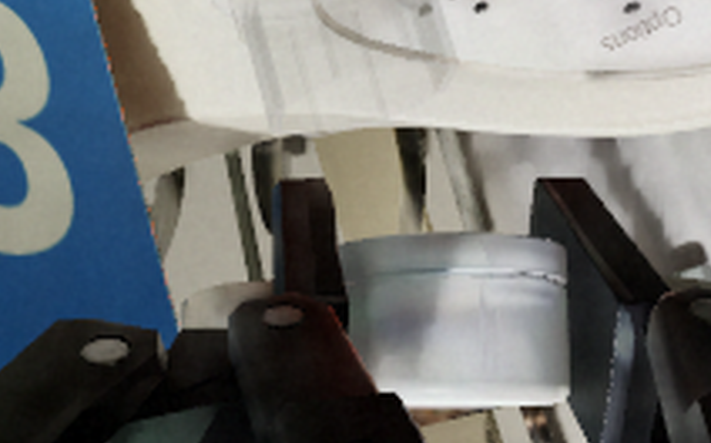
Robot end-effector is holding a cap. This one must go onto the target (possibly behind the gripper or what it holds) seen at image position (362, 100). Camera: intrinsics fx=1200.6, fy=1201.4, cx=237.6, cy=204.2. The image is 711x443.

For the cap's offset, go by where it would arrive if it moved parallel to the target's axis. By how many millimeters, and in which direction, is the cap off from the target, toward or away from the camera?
3 mm away from the camera
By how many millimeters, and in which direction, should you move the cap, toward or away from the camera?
3 mm toward the camera
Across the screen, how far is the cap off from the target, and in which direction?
4 mm to the right
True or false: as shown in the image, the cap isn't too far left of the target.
True
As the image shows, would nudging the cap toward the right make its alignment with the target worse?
Yes
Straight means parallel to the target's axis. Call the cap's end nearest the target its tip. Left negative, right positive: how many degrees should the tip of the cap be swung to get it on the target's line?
-15°
